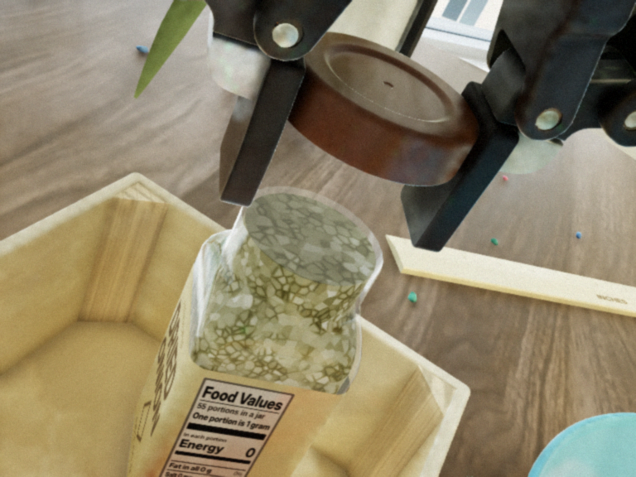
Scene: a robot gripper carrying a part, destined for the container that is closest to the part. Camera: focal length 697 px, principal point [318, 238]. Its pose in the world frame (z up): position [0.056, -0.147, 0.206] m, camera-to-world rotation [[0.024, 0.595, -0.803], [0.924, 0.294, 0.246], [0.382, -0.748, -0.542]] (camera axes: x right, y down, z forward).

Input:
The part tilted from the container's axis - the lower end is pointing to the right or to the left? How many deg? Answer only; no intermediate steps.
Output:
0°

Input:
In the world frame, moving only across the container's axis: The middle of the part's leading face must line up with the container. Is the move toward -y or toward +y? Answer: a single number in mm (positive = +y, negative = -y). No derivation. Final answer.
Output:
-2

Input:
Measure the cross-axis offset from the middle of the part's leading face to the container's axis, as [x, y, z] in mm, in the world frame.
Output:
[5.9, -1.5, 0.0]

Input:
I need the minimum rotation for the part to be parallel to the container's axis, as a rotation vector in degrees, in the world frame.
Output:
[0, 0, 0]

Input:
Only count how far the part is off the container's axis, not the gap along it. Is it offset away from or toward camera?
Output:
Away

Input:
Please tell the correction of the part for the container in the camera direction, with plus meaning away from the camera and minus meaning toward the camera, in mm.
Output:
-6 mm

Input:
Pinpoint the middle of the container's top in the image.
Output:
[314, 232]

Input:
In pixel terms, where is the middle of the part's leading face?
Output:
[367, 126]

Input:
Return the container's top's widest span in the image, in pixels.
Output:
152

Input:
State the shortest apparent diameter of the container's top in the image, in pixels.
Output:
82

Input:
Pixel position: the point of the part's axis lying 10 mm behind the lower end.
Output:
[386, 87]

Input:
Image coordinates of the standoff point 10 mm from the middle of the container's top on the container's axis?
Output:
[330, 200]

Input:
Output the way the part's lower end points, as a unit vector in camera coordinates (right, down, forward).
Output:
[-0.39, 0.74, 0.55]

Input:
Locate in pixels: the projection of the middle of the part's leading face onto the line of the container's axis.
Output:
[363, 136]

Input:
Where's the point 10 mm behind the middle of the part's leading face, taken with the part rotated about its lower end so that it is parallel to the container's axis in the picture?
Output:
[386, 87]

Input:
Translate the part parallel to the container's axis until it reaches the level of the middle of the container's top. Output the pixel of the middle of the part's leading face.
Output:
[319, 220]
